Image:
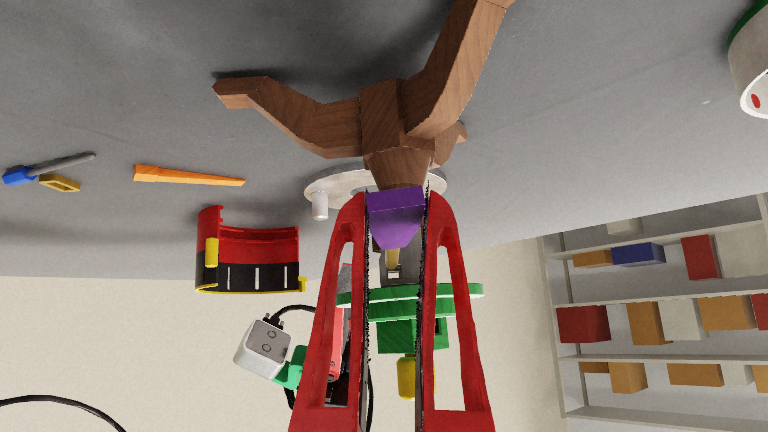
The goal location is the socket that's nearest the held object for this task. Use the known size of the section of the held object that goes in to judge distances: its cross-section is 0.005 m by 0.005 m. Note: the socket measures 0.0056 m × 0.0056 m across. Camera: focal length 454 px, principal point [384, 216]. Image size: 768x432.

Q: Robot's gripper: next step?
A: Tilt the held object's back end 6 degrees down in the image, pivoting on its leading end. Roll it 5 degrees clockwise, as seen from its back end. Shift the held object 1 mm right and 2 mm down in the image. Then push it straight in.

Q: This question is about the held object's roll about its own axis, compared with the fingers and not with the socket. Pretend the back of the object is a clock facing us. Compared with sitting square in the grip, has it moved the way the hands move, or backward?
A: It has moved backward, 10°.

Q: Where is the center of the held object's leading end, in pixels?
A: [391, 264]

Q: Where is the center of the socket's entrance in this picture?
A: [394, 271]

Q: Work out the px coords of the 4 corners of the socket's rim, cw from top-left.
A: [387, 265], [400, 264], [401, 277], [388, 278]

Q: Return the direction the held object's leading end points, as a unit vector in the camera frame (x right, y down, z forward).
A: [0.00, 0.34, 0.94]

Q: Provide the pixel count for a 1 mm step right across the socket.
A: 2.2

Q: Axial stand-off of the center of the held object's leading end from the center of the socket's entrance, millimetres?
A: Unclear from nearly end-on: about 4 to 26 mm. A look from the side would help.

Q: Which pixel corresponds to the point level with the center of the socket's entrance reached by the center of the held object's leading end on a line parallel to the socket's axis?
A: [390, 267]

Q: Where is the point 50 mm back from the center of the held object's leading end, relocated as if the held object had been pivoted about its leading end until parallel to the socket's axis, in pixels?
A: [393, 243]
